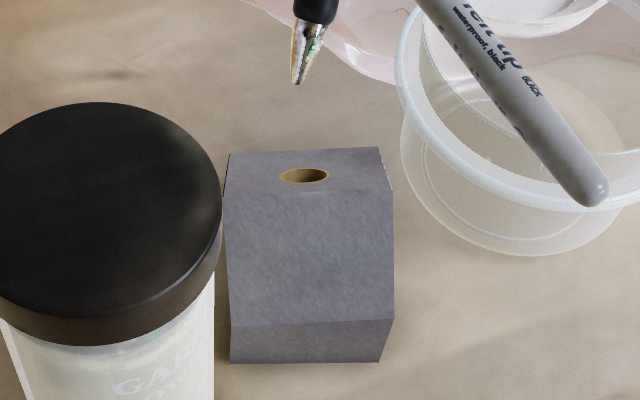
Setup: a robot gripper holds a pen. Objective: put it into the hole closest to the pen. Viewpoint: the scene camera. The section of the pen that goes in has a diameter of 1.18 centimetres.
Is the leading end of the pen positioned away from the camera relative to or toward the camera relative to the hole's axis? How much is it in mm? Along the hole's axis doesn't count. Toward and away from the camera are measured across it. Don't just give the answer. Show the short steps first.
Leading end at (295, 83), hole at (304, 175)
Gap along the axis ≈ 25.4 mm
Pushed straight in, it lands at (299, 172)
Its miss has a component of 3.3 px away from the camera
Scale that way ≈ 1.1 px/mm
Offset = 3.3 / 1.1 = 3.0 mm
Answer: away, 3.0 mm
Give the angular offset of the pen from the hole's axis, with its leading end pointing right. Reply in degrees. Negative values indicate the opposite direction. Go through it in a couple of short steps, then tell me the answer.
Leading end at (295, 83)
10 mm back along its center line: (304, 48)
If it were straight, that would be at (294, 47)
The difference has a component of 10.5 px right
At about 3.71 px/mm, that's 10.5 / 3.71 = 2.8 mm
Its rear end leans asin(2.8 / 10) = 16° that way, so its leading end points left
Answer: -16
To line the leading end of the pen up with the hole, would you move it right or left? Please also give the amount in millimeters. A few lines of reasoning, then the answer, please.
Leading end at (295, 83), hole at (304, 175)
Gap along the axis ≈ 25.4 mm
Pushed straight in, it lands at (299, 172)
Its miss has a component of 4.6 px left
Scale that way ≈ 3.57 px/mm
Offset = 4.6 / 3.57 = 1.3 mm
Answer: right, 1.3 mm
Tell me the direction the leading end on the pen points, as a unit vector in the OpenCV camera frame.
[-0.25, 0.91, 0.33]
